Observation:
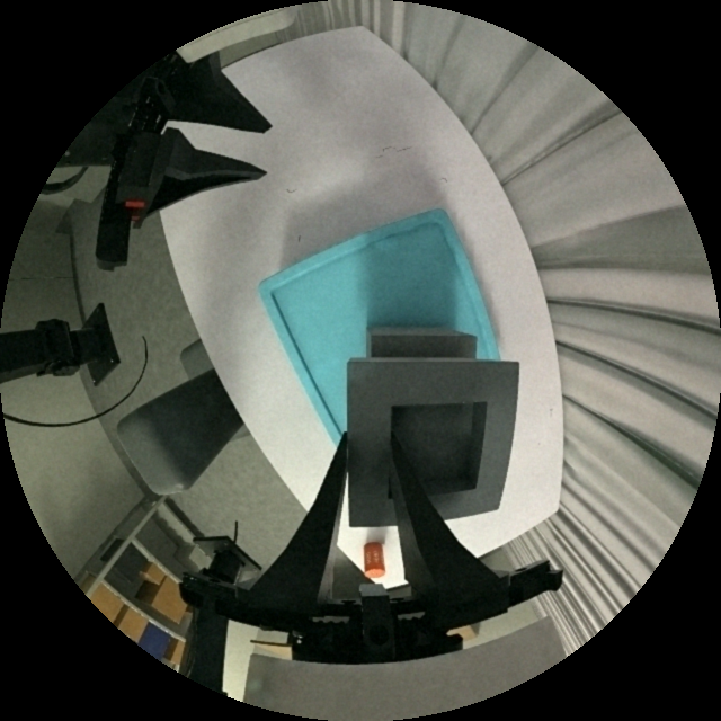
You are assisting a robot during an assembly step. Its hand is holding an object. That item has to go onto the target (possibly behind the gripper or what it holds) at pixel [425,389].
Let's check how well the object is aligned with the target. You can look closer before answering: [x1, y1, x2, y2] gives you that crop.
[260, 300, 540, 580]
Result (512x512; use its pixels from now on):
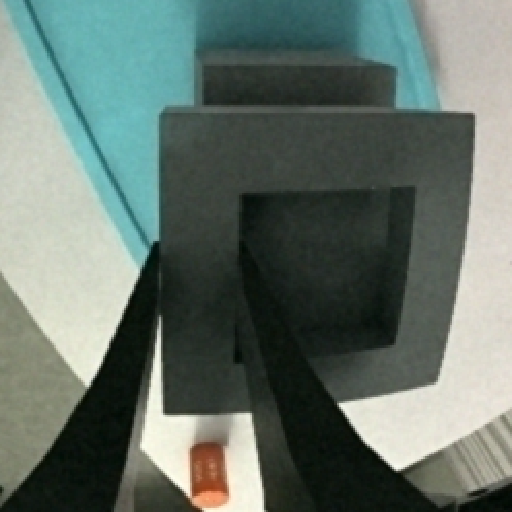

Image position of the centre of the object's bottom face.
(268, 209)

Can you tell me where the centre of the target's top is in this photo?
(302, 164)

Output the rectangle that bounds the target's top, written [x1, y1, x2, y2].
[201, 64, 399, 256]

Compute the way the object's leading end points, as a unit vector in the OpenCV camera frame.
[-0.02, -0.03, 1.00]

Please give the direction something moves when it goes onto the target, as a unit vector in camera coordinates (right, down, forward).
[-0.03, -0.21, 0.98]

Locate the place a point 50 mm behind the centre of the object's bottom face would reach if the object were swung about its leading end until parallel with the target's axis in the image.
(297, 268)

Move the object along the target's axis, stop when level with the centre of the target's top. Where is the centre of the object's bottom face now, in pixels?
(264, 199)

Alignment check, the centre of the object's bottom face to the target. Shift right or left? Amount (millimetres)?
Right, 16.7 mm

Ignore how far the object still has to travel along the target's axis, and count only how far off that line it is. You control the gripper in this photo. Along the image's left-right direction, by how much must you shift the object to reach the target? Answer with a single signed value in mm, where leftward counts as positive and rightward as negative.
-16.7 mm

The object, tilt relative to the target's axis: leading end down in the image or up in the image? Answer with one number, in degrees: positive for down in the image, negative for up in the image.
+10.2

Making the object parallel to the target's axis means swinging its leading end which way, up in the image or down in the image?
Up

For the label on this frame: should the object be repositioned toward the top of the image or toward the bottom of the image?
Top

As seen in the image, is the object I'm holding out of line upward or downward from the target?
downward
